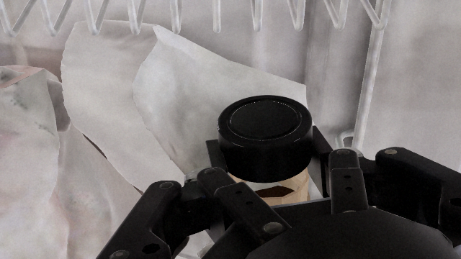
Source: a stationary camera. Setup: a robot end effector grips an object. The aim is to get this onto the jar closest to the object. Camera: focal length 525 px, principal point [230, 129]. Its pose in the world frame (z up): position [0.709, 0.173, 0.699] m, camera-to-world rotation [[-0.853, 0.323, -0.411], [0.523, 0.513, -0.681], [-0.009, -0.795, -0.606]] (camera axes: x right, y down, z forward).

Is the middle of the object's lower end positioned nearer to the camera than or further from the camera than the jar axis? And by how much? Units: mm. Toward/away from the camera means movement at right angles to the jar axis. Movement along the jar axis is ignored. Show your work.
Lower end at [265, 153], jar at [269, 171]
Gap along the axis ≈ 5.2 mm
Pushed straight on, it lands at [265, 161]
Its miss has a component of 9.4 px further from the camera
Scale that way ≈ 1.37 px/mm
Offset = 9.4 / 1.37 = 6.9 mm
So: 6.9 mm further
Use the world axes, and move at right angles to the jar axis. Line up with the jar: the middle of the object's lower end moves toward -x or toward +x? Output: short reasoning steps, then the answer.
Move to the right ≈ 1.9 mm, along [-0.81, 0.59, 0.00]
Move further from the camera ≈ -6.8 mm, along [-0.59, -0.81, 0.00]
x: 1.9 × -0.81 + -6.8 × -0.59 = 2.5 mm
So: +x
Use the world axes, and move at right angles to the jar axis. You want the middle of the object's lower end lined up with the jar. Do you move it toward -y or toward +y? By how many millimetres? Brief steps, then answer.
Move to the right ≈ 1.9 mm, along [-0.81, 0.59, 0.00]
Move further from the camera ≈ -6.8 mm, along [-0.59, -0.81, 0.00]
y: 1.9 × 0.59 + -6.8 × -0.81 = 6.6 mm
So: 6.6 mm +y
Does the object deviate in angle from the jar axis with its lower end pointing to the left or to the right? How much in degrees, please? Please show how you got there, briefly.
Lower end at [265, 153]
20 mm back along its center line: [264, 119]
If it were straight, that would be at [267, 120]
The difference has a component of 3.4 px to the left
At about 2.19 px/mm, that's 3.4 / 2.19 = 1.6 mm
Its top leans asin(1.6 / 20) = 5° that way, so its lower end points to the right
So: 5° right
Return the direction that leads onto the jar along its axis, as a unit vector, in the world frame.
[0.00, 0.00, -1.00]
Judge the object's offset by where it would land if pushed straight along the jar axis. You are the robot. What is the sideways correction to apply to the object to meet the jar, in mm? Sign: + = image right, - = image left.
+1.9 mm
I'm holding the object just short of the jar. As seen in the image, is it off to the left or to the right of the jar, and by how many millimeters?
To the left, 1.9 mm
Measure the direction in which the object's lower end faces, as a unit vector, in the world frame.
[-0.04, 0.08, -1.00]
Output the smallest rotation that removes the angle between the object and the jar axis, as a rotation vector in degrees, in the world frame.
[-5, -2, 0]
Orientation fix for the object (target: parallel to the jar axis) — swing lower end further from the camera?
Yes
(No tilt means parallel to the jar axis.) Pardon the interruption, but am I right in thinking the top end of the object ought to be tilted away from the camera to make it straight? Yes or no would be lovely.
No
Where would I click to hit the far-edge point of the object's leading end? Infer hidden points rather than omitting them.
[267, 127]
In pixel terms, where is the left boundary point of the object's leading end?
[220, 154]
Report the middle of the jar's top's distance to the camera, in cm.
25.1 cm
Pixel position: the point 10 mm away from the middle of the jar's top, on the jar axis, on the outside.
[269, 155]
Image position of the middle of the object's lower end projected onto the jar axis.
[269, 163]
